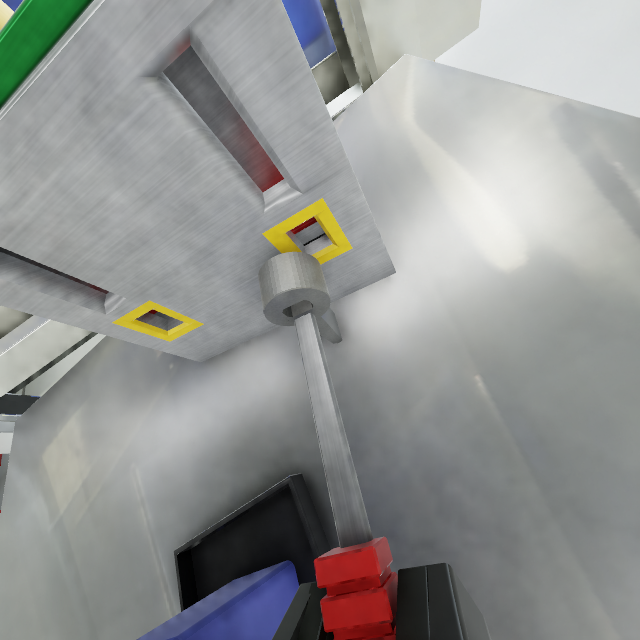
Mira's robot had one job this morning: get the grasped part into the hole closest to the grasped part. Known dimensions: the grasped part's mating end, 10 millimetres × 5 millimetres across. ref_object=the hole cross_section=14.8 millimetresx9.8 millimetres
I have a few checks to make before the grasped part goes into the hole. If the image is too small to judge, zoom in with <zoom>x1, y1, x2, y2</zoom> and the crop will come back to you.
<zoom>250, 260, 380, 390</zoom>
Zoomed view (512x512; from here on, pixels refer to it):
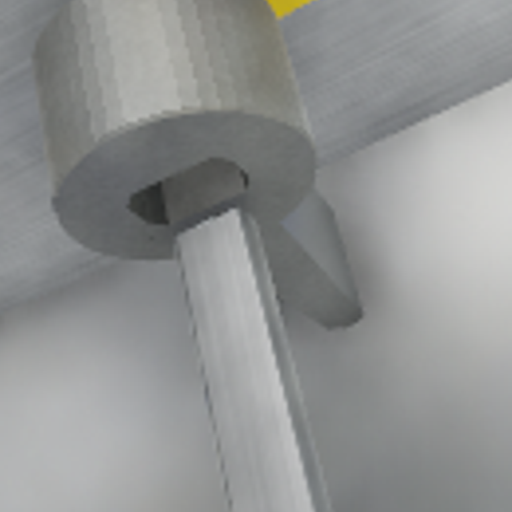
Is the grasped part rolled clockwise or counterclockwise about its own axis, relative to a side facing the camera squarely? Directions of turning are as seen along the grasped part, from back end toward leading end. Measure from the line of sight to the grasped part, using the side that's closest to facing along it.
counterclockwise
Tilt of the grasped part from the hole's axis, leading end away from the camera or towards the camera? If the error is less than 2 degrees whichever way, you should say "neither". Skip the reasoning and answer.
away
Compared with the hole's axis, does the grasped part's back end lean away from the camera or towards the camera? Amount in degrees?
6 degrees towards
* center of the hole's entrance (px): (189, 192)
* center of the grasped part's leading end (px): (213, 225)
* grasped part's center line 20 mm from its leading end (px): (246, 368)
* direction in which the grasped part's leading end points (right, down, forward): [-0.22, -0.80, 0.56]
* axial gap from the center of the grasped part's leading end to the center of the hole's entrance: 5.4 mm
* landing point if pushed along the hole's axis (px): (204, 188)
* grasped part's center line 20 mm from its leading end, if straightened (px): (248, 375)
